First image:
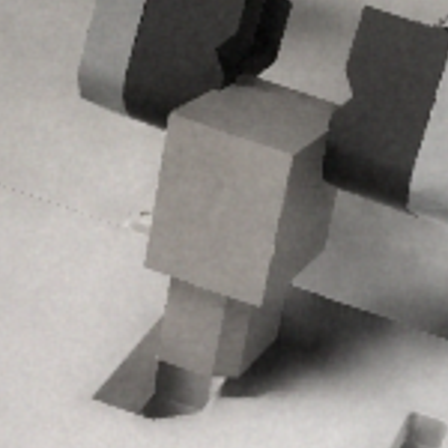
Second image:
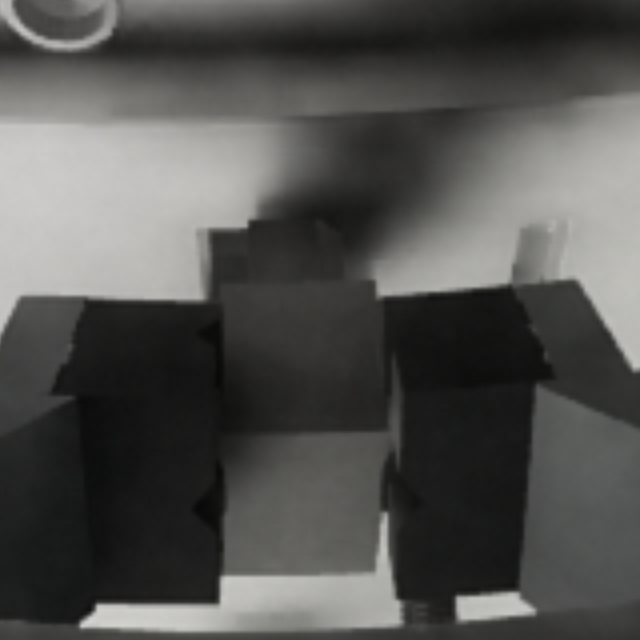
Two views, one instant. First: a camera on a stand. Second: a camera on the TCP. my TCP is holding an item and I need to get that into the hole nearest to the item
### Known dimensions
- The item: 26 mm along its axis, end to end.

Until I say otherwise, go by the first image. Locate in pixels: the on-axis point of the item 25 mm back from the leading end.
(266, 119)
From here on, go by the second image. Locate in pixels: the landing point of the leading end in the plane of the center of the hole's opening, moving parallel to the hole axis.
(293, 263)
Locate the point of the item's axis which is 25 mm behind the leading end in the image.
(301, 502)
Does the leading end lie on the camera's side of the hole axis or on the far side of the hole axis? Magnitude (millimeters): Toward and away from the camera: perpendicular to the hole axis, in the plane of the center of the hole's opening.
Camera's side, 3.9 mm
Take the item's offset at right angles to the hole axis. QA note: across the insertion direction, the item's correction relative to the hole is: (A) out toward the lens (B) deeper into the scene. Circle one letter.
B
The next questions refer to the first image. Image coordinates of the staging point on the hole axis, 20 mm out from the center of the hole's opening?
(195, 202)
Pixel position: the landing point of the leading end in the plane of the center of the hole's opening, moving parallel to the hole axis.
(218, 362)
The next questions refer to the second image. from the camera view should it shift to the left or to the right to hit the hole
to the left
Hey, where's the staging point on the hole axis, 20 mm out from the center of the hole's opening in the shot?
(257, 470)
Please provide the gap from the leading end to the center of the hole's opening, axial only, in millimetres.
2.3 mm
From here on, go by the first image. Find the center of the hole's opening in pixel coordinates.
(173, 369)
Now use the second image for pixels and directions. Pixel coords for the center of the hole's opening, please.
(255, 287)
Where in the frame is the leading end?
(294, 282)
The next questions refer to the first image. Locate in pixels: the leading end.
(221, 345)
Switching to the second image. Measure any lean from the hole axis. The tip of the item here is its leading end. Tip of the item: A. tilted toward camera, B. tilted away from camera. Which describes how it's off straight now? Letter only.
B
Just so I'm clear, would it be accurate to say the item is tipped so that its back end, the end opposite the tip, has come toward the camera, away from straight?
Yes
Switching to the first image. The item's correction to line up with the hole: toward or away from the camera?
Toward
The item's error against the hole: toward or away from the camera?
Away
